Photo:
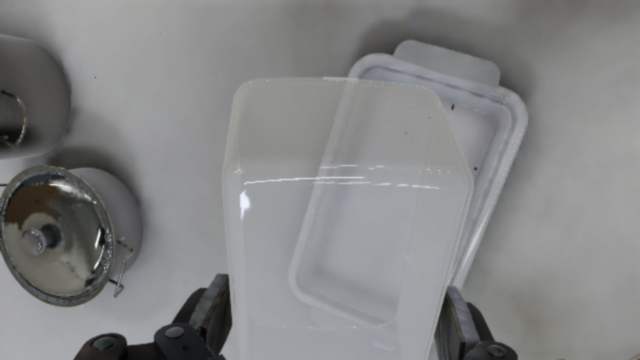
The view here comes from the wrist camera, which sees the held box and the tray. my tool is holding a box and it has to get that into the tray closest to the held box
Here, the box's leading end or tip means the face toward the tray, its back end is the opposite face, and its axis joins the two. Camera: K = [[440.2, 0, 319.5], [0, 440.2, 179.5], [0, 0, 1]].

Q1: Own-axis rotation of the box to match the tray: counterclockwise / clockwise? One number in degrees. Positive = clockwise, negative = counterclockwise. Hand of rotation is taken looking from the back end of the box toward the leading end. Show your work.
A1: Across its leading end, its midline runs from (239, 222) to (416, 226)
Matched to the tray, that would run from (240, 207) to (412, 240)
So it's rolled about 12° counterclockwise
Answer: 12
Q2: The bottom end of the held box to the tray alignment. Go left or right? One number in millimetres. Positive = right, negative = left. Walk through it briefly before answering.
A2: Leading end at (329, 224), tray at (396, 206)
Gap along the axis ≈ 48.6 mm
Pushed straight in, it lands at (348, 205)
Its miss has a component of 47.4 px left
Scale that way ≈ 1.7 px/mm
Offset = 47.4 / 1.7 = 27.9 mm
Answer: 27.9
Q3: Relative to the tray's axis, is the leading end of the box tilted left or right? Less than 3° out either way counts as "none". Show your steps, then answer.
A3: Leading end at (329, 224)
50 mm back along its center line: (334, 302)
If it were straight, that would be at (297, 256)
The difference has a component of 33.5 px right
At about 2.51 px/mm, that's 33.5 / 2.51 = 13.3 mm
Its back end leans asin(13.3 / 50) = 15° that way, so its leading end points left
Answer: Left
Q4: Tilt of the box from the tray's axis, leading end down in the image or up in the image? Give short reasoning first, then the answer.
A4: Leading end at (329, 224)
50 mm back along its center line: (334, 302)
If it were straight, that would be at (297, 256)
The difference has a component of 48.1 px down in the image
At about 2.48 px/mm, that's 48.1 / 2.48 = 19.4 mm
Its back end leans asin(19.4 / 50) = 23° that way, so its leading end points up in the image
Answer: Up
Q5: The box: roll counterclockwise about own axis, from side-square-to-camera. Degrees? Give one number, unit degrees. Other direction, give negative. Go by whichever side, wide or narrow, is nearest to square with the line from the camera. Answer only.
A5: -7
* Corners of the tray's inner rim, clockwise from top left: (362, 55), (525, 103), (427, 348), (289, 290)
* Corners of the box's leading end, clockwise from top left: (231, 71), (446, 80), (395, 329), (245, 327)
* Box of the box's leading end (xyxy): [231, 71, 446, 329]
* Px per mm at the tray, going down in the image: 1.7
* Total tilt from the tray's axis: 28°
